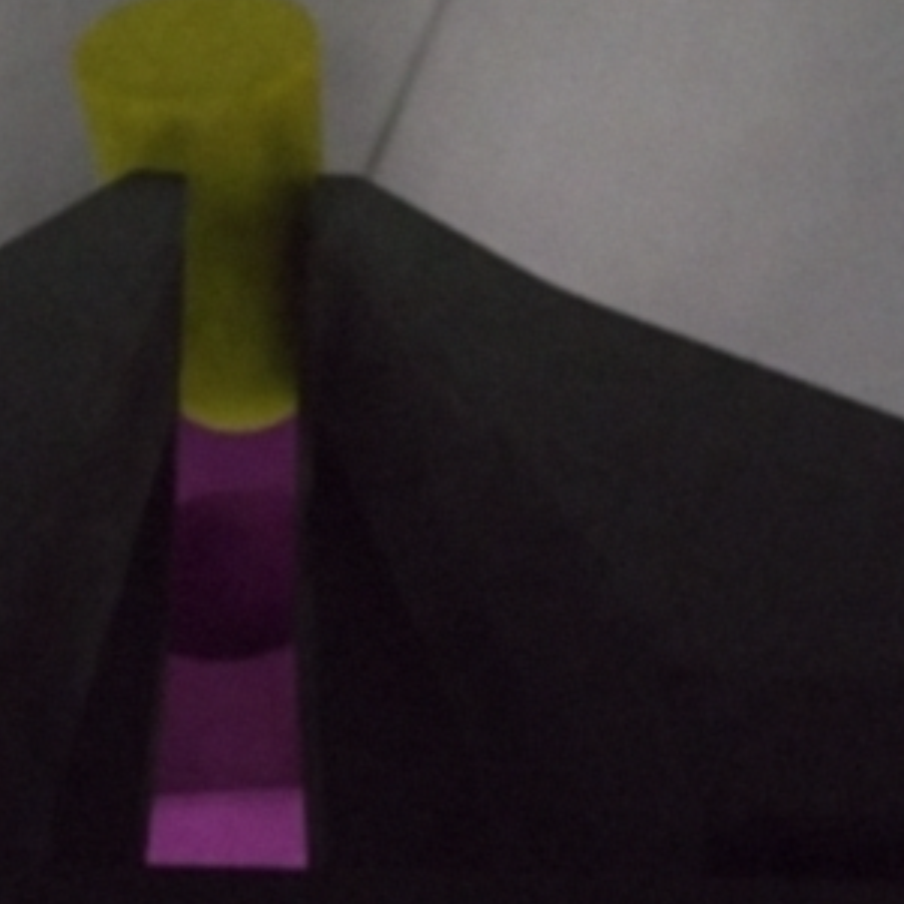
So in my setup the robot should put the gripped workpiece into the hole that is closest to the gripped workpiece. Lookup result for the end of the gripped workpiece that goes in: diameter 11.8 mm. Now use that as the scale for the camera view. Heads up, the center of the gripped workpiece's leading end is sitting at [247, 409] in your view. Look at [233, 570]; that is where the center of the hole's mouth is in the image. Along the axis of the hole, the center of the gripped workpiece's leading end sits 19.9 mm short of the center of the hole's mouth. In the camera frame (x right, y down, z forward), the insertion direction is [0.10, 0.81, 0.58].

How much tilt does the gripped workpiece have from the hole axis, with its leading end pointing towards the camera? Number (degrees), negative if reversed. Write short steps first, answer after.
Leading end at [247, 409]
20 mm back along its center line: [204, 115]
If it were straight, that would be at [201, 118]
The difference has a component of 2.6 px further from the camera
At about 9.82 px/mm, that's 2.6 / 9.82 = 0.3 mm
Its tail end leans asin(0.3 / 20) = 1° that way, so its leading end points nearer to the camera
Final answer: 1
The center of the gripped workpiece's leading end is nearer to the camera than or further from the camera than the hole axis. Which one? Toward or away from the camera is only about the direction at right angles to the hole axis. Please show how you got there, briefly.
Leading end at [247, 409], hole at [233, 570]
Gap along the axis ≈ 19.9 mm
Pushed straight in, it lands at [285, 649]
Its miss has a component of 86.8 px nearer to the camera
Scale that way ≈ 10.84 px/mm
Offset = 86.8 / 10.84 = 8.0 mm
Final answer: Nearer
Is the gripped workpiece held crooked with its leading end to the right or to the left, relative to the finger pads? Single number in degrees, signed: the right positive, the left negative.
9
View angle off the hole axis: 47 degrees
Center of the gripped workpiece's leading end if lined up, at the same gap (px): [192, 335]
